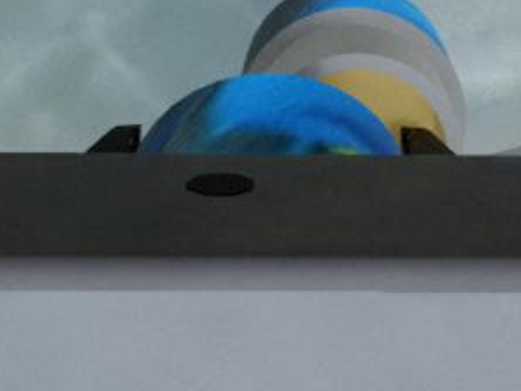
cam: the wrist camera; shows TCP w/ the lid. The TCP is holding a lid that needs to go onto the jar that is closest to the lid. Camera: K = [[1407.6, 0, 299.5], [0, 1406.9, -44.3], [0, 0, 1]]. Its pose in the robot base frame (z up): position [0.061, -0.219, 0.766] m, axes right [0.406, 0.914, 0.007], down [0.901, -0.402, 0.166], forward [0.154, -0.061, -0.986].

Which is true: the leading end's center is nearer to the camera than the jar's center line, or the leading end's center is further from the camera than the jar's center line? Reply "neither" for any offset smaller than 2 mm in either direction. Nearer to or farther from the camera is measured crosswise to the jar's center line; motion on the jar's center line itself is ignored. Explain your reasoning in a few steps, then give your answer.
Leading end at [268, 195], jar at [356, 157]
Gap along the axis ≈ 11.6 mm
Pushed straight on, it lands at [270, 165]
Its miss has a component of 3.0 px further from the camera
Scale that way ≈ 7.62 px/mm
Offset = 3.0 / 7.62 = 0.4 mm
Final answer: neither
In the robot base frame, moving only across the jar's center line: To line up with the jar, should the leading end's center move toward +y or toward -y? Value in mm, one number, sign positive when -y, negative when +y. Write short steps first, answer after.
Move to the right ≈ 11.0 mm, along [0.36, 0.93, 0.00]
Move further from the camera ≈ -0.4 mm, along [0.93, -0.36, 0.00]
y: 11.0 × 0.93 + -0.4 × -0.36 = 10.4 mm
Final answer: -10.4
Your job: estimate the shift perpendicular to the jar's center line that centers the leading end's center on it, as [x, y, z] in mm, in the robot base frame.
[3.5, 10.4, 0.0]
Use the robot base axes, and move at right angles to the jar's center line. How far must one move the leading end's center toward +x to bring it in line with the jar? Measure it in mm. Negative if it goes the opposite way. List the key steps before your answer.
Move to the right ≈ 11.0 mm, along [0.36, 0.93, 0.00]
Move further from the camera ≈ -0.4 mm, along [0.93, -0.36, 0.00]
x: 11.0 × 0.36 + -0.4 × 0.93 = 3.6 mm
Final answer: 3.6
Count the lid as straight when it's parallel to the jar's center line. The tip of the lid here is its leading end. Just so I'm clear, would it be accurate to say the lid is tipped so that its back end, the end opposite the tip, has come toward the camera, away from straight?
No
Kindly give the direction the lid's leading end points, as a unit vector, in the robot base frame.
[-0.20, 0.08, -0.98]
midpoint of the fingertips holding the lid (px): [270, 138]
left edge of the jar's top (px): [248, 163]
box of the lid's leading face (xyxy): [128, 69, 408, 312]
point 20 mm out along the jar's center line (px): [365, 212]
